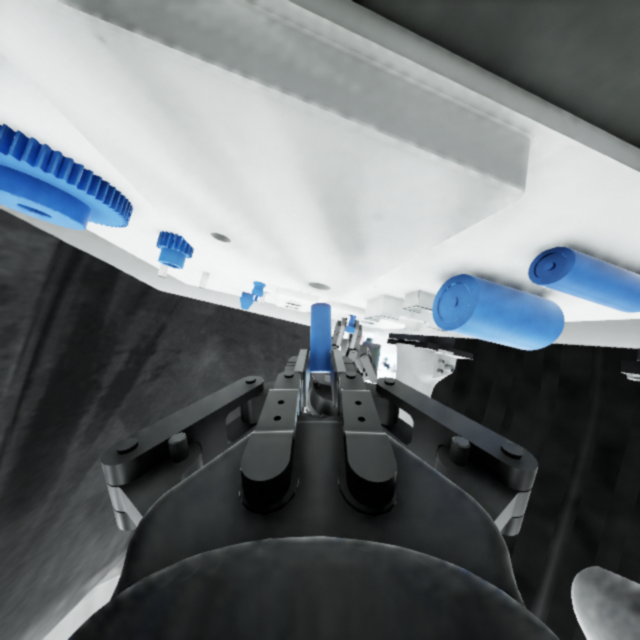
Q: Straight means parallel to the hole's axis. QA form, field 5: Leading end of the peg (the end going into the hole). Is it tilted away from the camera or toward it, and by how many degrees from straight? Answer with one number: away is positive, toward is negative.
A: 12°
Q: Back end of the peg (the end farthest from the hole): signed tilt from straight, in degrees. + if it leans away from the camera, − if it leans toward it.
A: -12°
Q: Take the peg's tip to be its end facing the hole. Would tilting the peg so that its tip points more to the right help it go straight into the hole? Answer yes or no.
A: yes
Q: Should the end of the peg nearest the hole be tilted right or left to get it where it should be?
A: right
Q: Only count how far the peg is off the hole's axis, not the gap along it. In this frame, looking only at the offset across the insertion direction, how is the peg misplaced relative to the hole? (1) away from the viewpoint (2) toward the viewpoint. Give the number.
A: 1
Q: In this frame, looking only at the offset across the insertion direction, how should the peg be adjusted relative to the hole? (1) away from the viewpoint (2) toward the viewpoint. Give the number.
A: 2
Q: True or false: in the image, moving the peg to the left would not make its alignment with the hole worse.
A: True
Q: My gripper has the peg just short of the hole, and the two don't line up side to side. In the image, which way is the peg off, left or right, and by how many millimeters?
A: Right, 4 mm
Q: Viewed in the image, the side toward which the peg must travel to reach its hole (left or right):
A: Left
